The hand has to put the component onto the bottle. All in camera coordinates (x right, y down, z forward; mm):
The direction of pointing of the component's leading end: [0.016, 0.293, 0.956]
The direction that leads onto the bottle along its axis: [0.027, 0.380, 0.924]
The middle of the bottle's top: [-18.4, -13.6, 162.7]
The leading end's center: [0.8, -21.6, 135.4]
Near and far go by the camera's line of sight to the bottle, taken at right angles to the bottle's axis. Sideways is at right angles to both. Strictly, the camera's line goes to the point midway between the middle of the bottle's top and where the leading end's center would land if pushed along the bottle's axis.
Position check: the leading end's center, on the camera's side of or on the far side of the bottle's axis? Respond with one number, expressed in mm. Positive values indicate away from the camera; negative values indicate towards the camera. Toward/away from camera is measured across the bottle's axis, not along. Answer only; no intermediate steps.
-6.2

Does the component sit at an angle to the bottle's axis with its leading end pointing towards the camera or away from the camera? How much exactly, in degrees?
5 deg away

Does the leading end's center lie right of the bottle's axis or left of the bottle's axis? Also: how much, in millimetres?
19.2 mm right
